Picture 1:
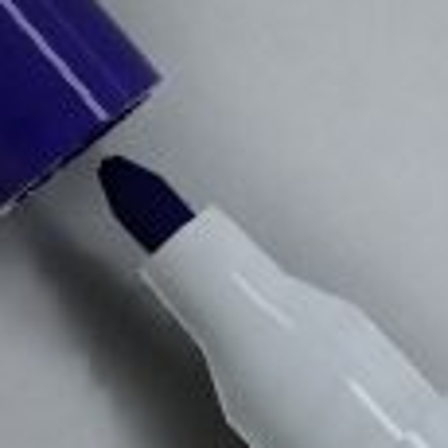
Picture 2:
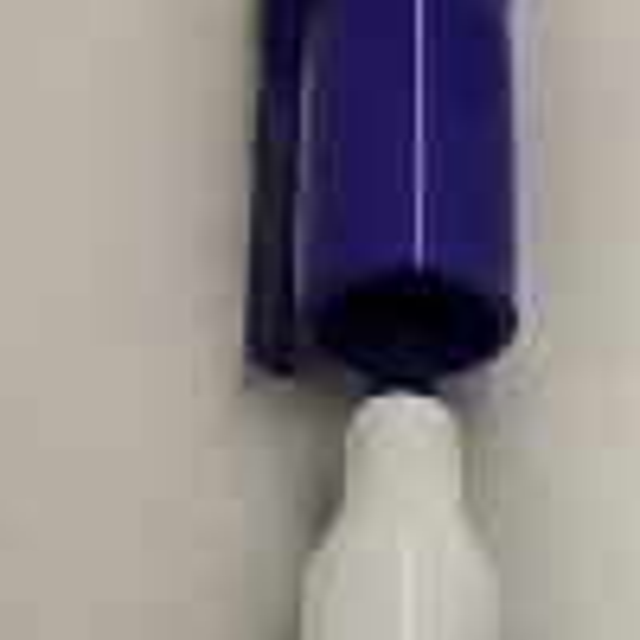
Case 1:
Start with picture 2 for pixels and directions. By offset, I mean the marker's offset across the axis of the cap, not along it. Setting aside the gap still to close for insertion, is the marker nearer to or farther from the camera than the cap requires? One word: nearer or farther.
nearer
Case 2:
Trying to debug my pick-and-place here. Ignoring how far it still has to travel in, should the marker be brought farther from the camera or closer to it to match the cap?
Farther
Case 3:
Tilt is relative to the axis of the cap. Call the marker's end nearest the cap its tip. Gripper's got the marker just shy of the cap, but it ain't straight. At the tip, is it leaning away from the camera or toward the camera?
Away
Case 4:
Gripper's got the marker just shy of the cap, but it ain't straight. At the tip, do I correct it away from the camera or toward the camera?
Toward
